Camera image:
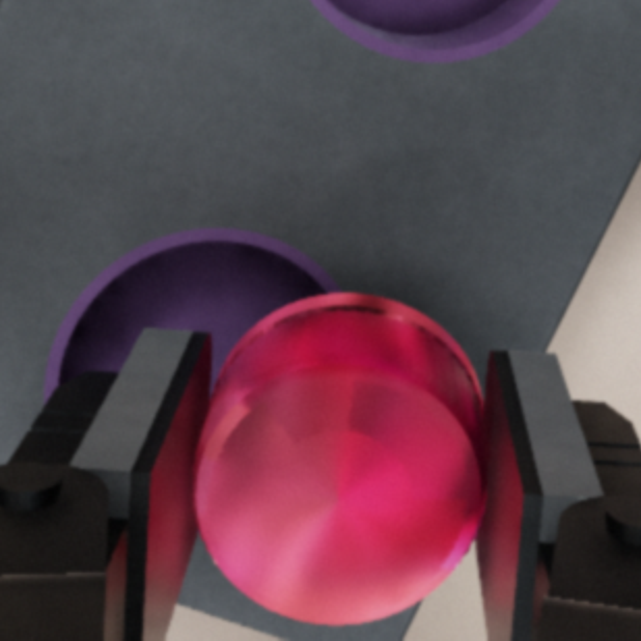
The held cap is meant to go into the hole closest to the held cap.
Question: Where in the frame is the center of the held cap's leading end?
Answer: [347, 420]

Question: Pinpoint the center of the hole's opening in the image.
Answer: [208, 382]

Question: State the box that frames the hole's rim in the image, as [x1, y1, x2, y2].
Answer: [58, 241, 352, 519]

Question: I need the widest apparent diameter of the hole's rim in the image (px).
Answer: 300

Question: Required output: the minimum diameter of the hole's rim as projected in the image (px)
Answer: 272

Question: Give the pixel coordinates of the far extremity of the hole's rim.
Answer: [245, 512]

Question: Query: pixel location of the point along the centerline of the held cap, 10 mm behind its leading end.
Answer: [342, 467]

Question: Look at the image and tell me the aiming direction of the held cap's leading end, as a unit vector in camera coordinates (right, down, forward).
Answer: [-0.02, -0.23, 0.97]

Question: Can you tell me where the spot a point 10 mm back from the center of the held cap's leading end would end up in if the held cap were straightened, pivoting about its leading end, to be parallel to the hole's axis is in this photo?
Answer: [362, 460]

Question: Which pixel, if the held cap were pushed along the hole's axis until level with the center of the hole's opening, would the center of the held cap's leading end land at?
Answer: [335, 389]

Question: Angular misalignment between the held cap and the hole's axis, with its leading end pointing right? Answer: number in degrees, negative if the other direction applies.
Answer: 12

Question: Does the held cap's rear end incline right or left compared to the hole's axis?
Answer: left

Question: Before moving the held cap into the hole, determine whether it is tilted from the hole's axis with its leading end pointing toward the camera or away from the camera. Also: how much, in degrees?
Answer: 1° toward

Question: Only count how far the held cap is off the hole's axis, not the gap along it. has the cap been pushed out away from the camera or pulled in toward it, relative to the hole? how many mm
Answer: pushed out away from the camera, 5.4 mm

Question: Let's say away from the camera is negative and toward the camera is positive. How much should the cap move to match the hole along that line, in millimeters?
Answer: +5.4 mm
